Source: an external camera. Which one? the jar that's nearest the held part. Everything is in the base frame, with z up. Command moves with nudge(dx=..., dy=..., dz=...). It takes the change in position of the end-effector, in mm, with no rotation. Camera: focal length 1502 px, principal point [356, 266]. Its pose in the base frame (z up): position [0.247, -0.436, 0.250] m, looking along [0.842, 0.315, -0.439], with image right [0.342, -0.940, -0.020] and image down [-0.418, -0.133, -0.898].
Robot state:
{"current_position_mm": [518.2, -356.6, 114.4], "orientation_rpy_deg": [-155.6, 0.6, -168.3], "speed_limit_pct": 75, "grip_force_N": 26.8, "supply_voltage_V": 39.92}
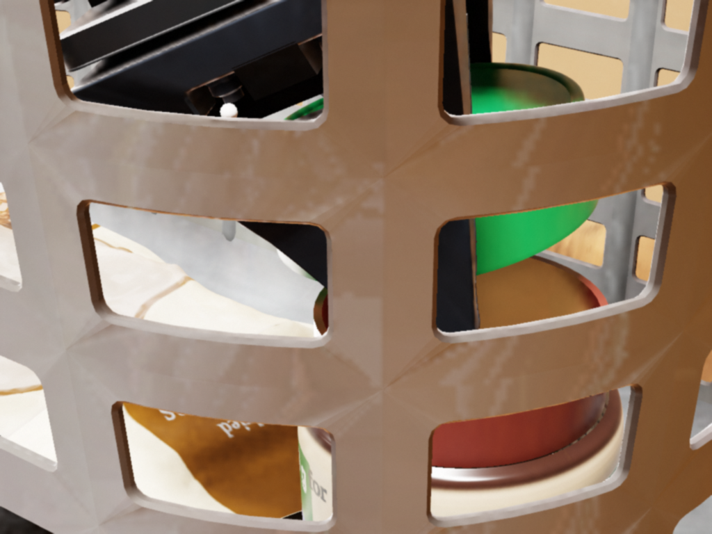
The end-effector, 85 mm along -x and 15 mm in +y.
nudge(dx=-85.0, dy=15.0, dz=0.0)

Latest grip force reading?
26.8 N

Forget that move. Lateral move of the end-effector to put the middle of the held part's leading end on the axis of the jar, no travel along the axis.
nudge(dx=-14.3, dy=-9.7, dz=0.0)
